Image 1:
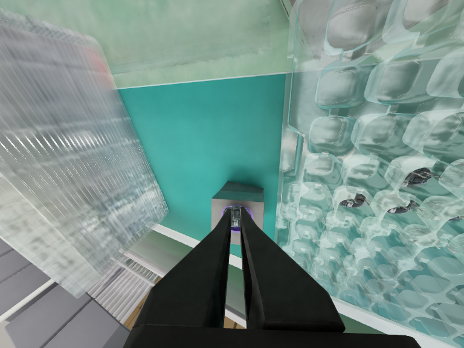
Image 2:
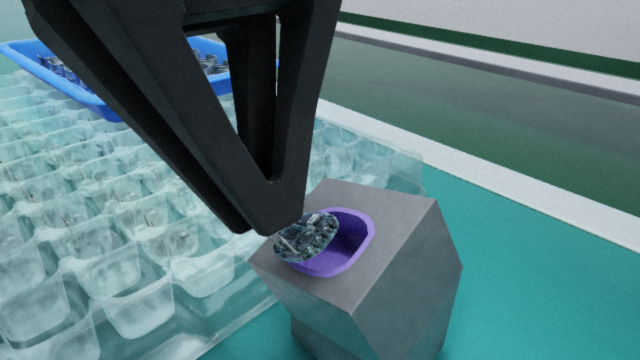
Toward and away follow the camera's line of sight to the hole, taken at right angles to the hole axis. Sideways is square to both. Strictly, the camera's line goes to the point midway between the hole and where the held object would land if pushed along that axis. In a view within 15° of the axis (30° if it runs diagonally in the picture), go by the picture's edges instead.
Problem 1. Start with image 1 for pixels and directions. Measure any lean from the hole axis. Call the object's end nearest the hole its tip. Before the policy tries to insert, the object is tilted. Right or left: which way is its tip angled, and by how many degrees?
Left, 7 degrees
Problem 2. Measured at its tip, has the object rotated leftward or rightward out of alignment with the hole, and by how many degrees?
Leftward, 7°
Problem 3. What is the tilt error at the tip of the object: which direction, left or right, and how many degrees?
Left, 7°
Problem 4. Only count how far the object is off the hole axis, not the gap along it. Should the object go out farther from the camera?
Yes
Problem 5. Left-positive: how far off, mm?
1.7 mm
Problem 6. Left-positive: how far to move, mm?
-1.7 mm
